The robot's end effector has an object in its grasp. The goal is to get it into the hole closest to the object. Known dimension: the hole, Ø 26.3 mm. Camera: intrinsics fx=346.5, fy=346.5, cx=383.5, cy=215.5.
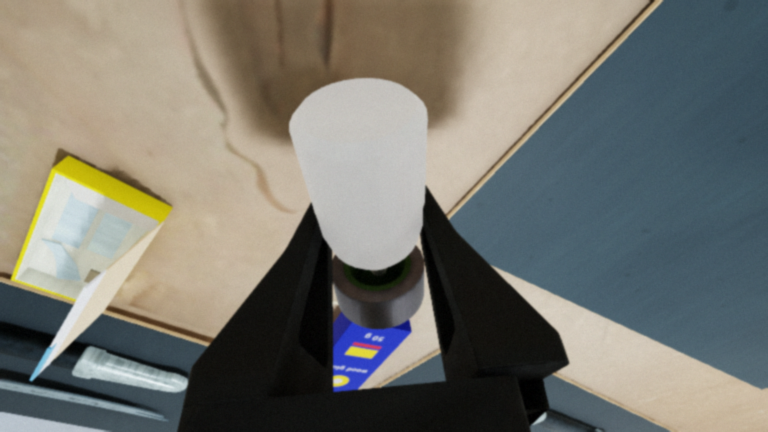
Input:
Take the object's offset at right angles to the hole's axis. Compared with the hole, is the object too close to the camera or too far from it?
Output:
Too close
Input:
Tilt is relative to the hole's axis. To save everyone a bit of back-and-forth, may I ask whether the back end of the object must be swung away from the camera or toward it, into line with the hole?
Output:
Away
